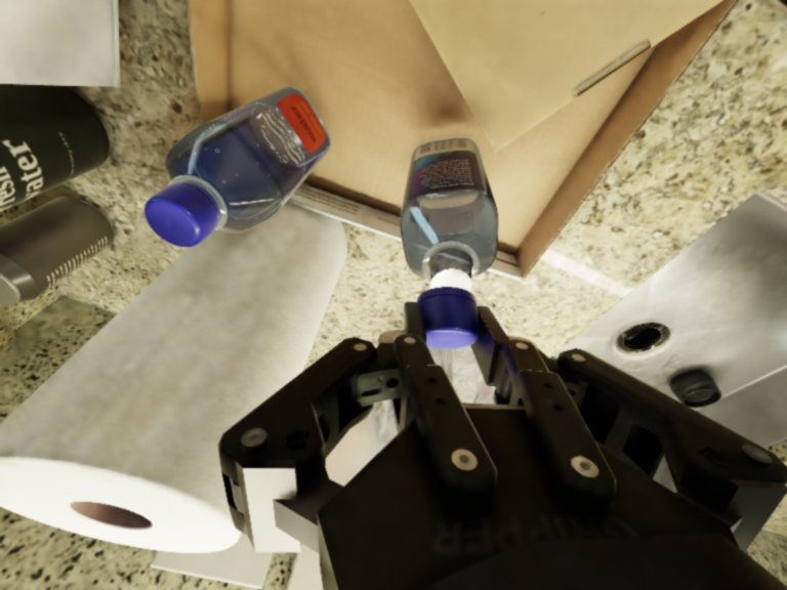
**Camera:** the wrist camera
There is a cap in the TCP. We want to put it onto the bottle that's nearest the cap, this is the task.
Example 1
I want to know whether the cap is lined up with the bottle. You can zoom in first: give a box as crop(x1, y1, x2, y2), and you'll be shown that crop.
crop(360, 250, 490, 380)
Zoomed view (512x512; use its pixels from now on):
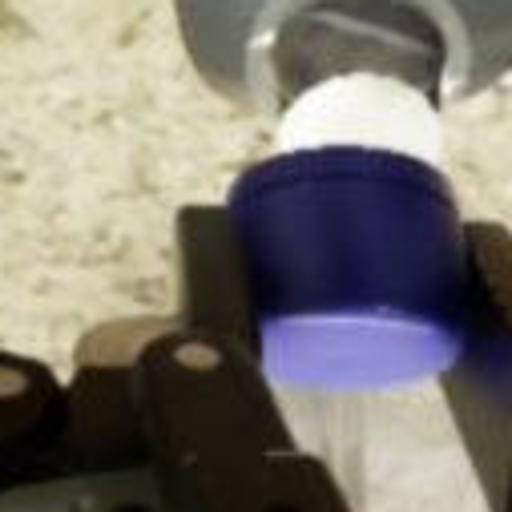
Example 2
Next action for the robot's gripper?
Tilt the cap's rear end 23 deg towards the camera, pivoting on its leading end. Move the cap 2.9 mm right and 4.0 mm away from the camera. Then slide it straight on.
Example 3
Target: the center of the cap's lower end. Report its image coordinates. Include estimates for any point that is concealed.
(339, 195)
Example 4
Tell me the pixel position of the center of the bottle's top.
(359, 141)
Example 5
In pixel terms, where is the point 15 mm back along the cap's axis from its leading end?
(341, 305)
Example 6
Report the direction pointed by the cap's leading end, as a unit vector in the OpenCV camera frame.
[0.05, -0.89, 0.44]
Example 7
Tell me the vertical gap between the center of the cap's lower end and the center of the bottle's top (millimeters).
16.0
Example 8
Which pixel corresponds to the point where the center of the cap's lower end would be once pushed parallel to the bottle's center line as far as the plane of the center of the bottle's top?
(337, 119)
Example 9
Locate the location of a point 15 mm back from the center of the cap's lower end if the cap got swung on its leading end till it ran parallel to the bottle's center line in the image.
(341, 277)
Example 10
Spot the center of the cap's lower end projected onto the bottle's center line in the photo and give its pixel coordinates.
(362, 218)
